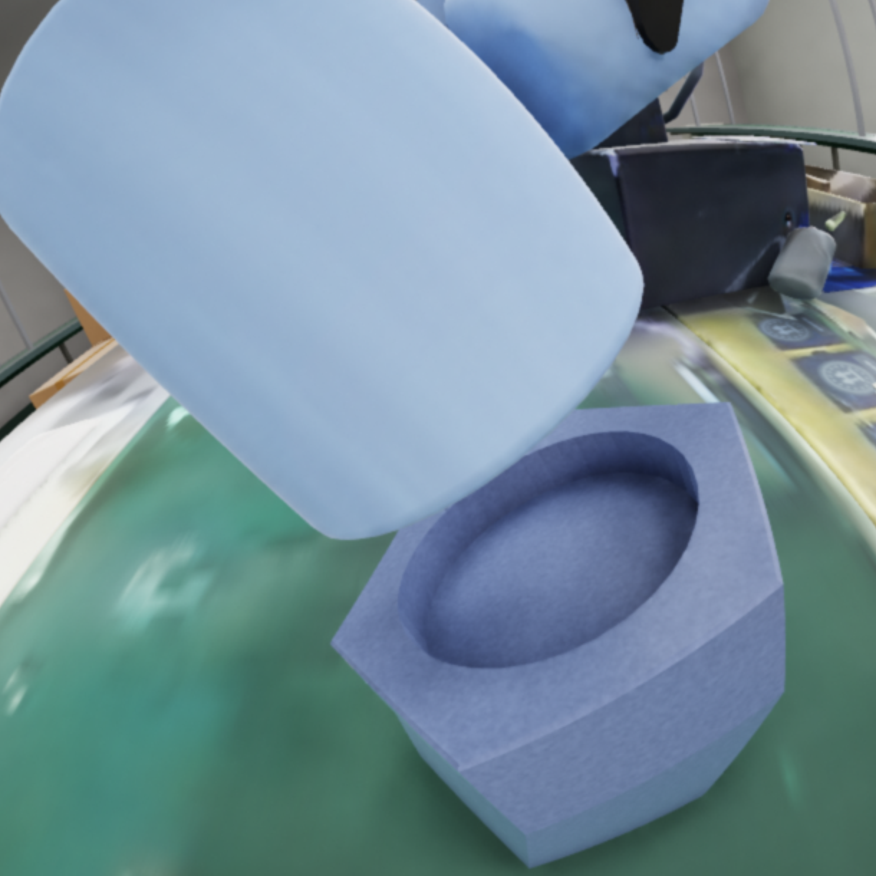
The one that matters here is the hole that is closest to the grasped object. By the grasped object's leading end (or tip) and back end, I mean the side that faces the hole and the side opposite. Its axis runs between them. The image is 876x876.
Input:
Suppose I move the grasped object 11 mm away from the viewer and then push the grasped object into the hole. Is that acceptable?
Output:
Not yet. Tilt the grasped object's back end 8° to the right, pivoting on its leading end. Then make that move, and slide it straight in.
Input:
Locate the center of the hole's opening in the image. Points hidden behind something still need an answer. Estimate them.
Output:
(538, 529)
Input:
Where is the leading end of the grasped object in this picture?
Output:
(467, 384)
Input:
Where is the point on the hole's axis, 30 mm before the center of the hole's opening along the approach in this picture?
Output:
(453, 381)
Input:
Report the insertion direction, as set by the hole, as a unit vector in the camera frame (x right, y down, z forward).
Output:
[0.57, 0.79, 0.24]
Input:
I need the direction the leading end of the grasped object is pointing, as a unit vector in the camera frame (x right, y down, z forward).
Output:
[0.68, 0.70, 0.21]
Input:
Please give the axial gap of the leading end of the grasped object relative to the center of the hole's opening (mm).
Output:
32 mm
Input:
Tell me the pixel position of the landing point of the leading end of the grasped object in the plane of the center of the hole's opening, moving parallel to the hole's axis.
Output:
(564, 561)
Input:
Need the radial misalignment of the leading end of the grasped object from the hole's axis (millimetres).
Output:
11 mm
